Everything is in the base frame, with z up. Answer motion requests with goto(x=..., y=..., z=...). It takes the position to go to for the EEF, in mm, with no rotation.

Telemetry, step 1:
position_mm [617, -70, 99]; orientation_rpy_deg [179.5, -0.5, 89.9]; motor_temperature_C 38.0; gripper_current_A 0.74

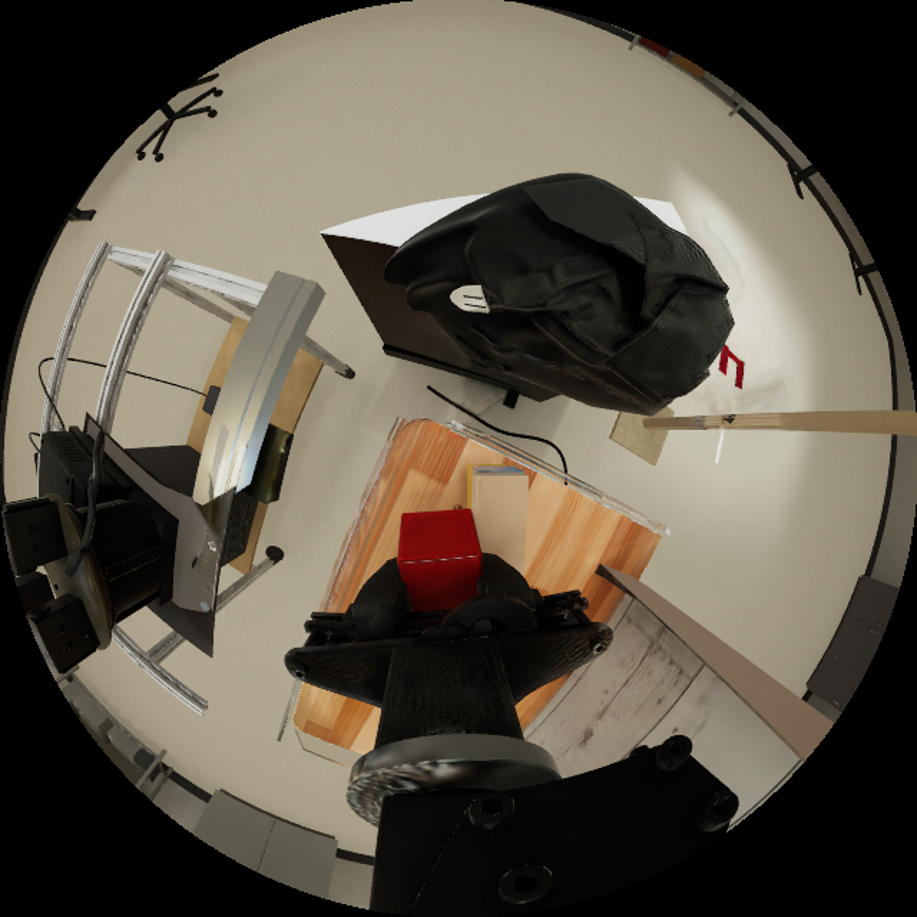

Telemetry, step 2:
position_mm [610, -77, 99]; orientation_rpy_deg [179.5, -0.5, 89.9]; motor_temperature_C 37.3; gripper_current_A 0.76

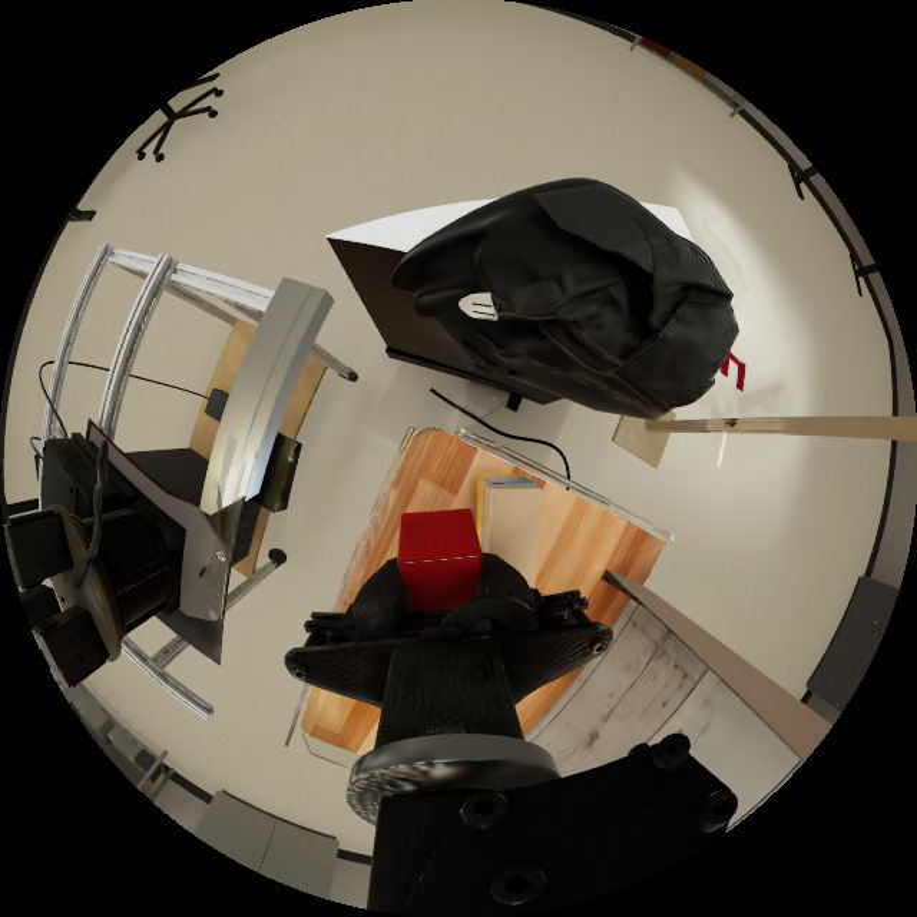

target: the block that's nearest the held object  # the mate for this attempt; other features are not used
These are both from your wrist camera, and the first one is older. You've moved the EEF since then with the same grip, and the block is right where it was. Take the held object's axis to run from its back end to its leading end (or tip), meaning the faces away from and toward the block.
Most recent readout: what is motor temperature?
37.3 C

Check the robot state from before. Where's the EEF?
[610, -77, 99]

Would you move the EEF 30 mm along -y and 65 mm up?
goto(x=610, y=-107, z=164)
